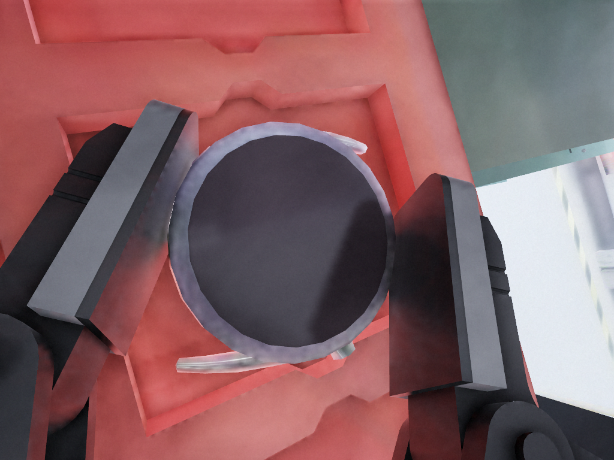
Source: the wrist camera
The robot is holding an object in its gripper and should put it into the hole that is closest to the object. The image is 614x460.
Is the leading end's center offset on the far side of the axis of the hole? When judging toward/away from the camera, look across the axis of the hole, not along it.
no
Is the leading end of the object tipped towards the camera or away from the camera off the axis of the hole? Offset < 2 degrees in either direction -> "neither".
neither
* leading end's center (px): (280, 242)
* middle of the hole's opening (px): (288, 226)
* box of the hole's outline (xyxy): [49, 70, 452, 457]
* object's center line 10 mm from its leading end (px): (297, 237)
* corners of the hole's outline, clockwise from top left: (49, 98), (382, 70), (452, 313), (150, 457)
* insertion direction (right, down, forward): [-0.39, 0.12, 0.91]
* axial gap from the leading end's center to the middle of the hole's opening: 17.5 mm
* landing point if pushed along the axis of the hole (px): (258, 248)
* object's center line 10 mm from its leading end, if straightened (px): (297, 238)
